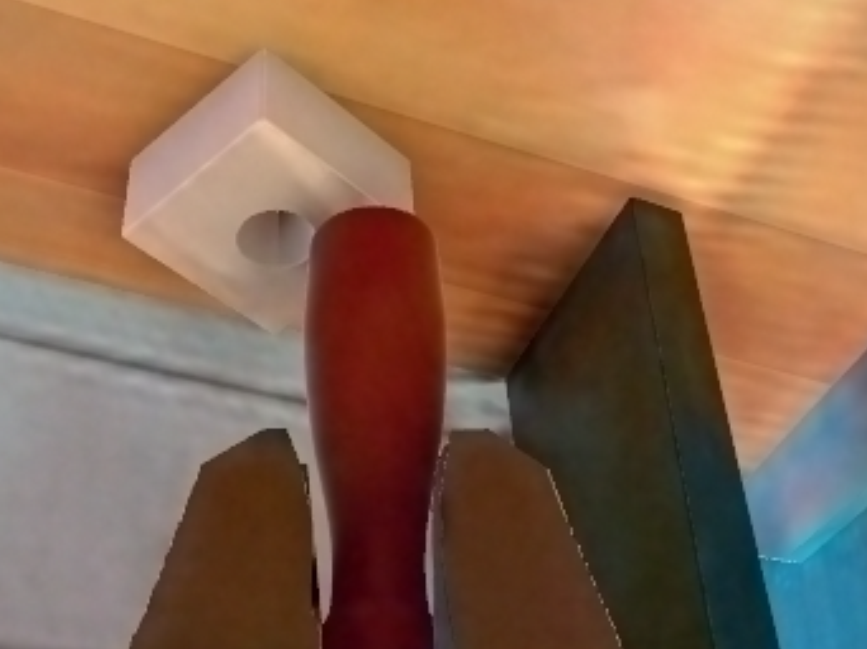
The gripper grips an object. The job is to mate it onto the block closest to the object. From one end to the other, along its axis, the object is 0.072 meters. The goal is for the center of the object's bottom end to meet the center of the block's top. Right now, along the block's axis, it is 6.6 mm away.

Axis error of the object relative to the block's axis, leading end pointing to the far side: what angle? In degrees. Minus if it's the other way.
-7

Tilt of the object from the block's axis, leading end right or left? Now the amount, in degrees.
right, 1°

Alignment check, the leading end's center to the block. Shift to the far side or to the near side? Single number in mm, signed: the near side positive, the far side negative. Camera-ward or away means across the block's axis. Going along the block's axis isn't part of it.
-4

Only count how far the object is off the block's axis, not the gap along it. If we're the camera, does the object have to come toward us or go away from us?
away from us
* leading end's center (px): (373, 245)
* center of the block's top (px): (269, 236)
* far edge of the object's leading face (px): (372, 285)
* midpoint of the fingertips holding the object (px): (377, 507)
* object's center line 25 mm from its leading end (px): (376, 401)
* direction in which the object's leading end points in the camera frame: [-0.01, -0.79, 0.62]
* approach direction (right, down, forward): [-0.04, -0.71, 0.71]
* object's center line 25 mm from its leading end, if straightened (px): (381, 387)
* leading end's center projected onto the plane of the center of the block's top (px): (371, 212)
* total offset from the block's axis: 15 mm
